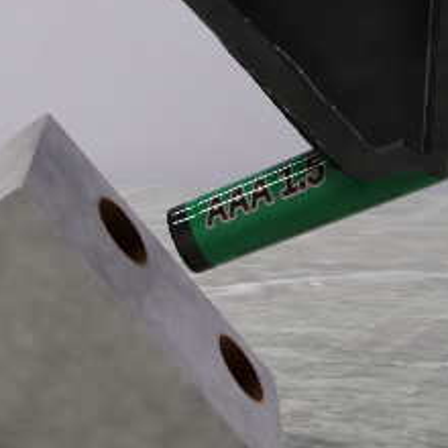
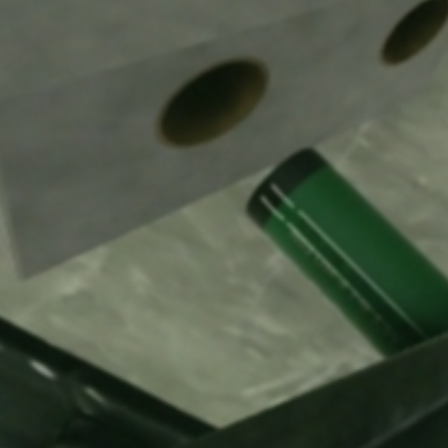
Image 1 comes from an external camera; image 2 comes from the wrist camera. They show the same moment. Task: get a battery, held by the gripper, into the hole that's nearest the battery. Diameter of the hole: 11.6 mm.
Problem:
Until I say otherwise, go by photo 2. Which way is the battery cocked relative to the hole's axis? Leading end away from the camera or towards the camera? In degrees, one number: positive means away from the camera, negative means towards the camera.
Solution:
-6
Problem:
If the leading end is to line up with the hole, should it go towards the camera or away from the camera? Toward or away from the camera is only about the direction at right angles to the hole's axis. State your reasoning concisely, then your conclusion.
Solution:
Photo 2: leading end at (276, 178), hole at (215, 104)
Photo 1: leading end at (179, 242), hole at (122, 230)
Let g be the gap along the axis, d the offset away from photo 2's camera, and s the offset to the right in photo 2
s ≈ 0.5 mm
In photo 2 it looks 10.1 mm out along the axis: 0.87 g + 0.5 d = 10.1
In photo 1 it looks 5.7 mm out along the axis: 0.95 g - 0.21 d + 0.24 s = 5.7
Solving: g = 7.5 mm, d = 7.2 mm
Answer: towards
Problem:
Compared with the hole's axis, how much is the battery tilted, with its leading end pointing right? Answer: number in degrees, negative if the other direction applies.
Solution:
-8
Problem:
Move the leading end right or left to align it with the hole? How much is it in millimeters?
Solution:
0.5 mm left
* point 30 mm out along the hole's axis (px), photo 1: (299, 117)
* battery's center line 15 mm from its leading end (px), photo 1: (281, 202)
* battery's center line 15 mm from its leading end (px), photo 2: (377, 279)
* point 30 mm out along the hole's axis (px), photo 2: (404, 357)
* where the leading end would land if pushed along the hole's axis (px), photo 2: (238, 128)
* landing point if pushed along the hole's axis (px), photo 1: (137, 268)
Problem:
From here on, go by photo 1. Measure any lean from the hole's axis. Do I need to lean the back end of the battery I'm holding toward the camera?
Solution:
Yes.
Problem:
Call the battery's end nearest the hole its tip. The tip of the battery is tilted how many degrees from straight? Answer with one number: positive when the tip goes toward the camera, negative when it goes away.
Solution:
+2°
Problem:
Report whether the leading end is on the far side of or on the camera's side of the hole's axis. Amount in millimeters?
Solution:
4.2 mm to the camera's side
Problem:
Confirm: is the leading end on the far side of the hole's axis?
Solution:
no
